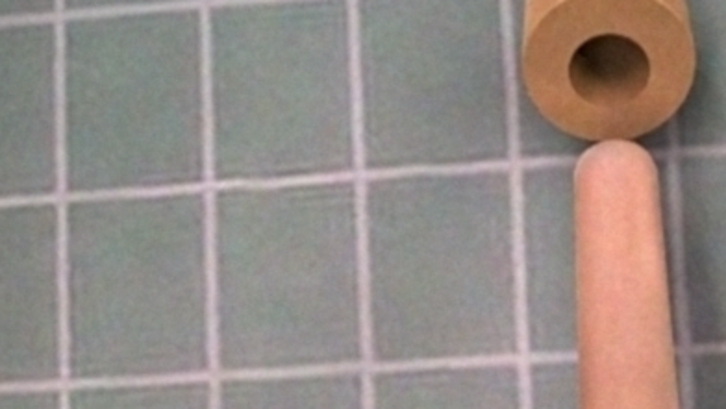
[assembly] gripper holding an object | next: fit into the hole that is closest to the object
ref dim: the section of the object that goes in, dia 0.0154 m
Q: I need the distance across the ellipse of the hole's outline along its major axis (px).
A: 82
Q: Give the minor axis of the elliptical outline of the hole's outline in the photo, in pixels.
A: 73
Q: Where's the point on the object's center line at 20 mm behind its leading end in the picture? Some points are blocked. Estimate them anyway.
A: (619, 244)
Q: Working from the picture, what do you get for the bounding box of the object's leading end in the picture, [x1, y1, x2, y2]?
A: [579, 134, 649, 185]
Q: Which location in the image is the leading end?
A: (614, 160)
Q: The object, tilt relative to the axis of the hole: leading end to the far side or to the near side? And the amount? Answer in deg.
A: 6 degrees to the near side
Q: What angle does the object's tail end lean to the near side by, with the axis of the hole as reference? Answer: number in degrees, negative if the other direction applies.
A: -6
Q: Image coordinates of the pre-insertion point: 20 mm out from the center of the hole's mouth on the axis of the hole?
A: (613, 136)
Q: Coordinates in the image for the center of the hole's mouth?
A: (609, 71)
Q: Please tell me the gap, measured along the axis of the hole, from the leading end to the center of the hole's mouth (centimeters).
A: 1.98
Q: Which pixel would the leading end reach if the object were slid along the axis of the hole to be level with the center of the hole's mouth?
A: (610, 97)
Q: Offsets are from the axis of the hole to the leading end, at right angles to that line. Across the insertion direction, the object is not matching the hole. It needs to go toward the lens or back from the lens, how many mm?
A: Toward the lens, 5.8 mm.
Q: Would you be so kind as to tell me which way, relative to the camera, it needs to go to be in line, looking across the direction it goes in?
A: Toward the camera
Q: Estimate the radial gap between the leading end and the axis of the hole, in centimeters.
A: 0.58
